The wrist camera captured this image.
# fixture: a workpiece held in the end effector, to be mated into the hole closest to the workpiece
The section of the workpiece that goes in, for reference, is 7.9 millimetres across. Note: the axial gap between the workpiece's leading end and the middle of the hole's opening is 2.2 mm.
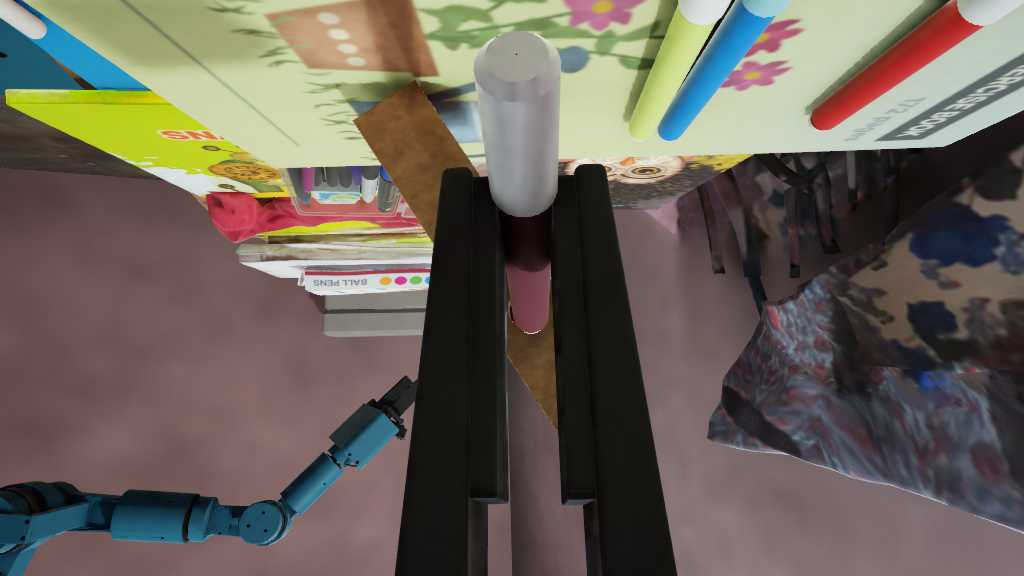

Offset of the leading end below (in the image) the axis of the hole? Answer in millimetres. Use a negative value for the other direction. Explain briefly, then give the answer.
Leading end at [531, 322], hole at [526, 308]
Gap along the axis ≈ 2.2 mm
Pushed straight in, it lands at [531, 322]
Its miss has a component of 13.9 px toward the bottom of the picture
Scale that way ≈ 4.18 px/mm
Offset = 13.9 / 4.18 = 3.3 mm
Answer: 3.3

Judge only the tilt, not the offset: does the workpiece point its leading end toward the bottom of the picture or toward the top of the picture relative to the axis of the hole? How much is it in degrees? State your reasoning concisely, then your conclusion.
Leading end at [531, 322]
50 mm back along its center line: [526, 227]
If it were straight, that would be at [531, 311]
The difference has a component of 85.6 px toward the top of the picture
At about 6.64 px/mm, that's 85.6 / 6.64 = 12.9 mm
Its tail end leans asin(12.9 / 50) = 15° that way, so its leading end points toward the bottom of the picture
Answer: down, 15°

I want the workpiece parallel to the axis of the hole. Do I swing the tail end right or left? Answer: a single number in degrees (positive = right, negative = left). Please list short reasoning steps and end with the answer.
Leading end at [531, 322]
50 mm back along its center line: [526, 227]
If it were straight, that would be at [531, 311]
The difference has a component of 5.7 px left
At about 6.69 px/mm, that's 5.7 / 6.69 = 0.9 mm
Its tail end leans asin(0.9 / 50) = 1° that way, so its leading end points right
Answer: 1

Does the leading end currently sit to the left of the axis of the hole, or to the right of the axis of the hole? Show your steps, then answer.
Leading end at [531, 322], hole at [526, 308]
Gap along the axis ≈ 2.2 mm
Pushed straight in, it lands at [531, 322]
Its miss has a component of 4.3 px right
Scale that way ≈ 4.18 px/mm
Offset = 4.3 / 4.18 = 1.0 mm
Answer: right
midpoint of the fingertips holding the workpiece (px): [525, 215]
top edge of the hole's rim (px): [526, 289]
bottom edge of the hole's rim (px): [527, 328]
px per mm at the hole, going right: 4.2
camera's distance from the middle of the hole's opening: 13.5 cm
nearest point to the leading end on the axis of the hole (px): [526, 308]
